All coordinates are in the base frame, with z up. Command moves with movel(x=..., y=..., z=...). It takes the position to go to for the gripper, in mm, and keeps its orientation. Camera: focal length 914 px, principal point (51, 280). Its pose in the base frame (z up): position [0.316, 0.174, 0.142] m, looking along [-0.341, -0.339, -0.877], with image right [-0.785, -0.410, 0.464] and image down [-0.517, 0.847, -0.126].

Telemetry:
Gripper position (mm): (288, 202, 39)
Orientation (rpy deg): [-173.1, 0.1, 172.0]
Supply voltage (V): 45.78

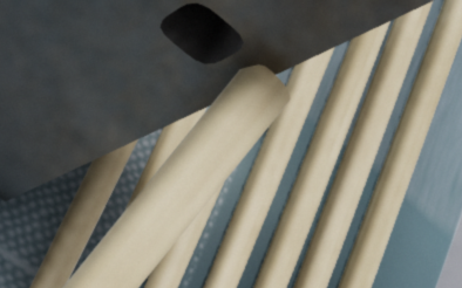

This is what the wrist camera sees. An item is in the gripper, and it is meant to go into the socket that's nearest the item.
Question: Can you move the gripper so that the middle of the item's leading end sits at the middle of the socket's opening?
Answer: movel(x=296, y=201, z=37)
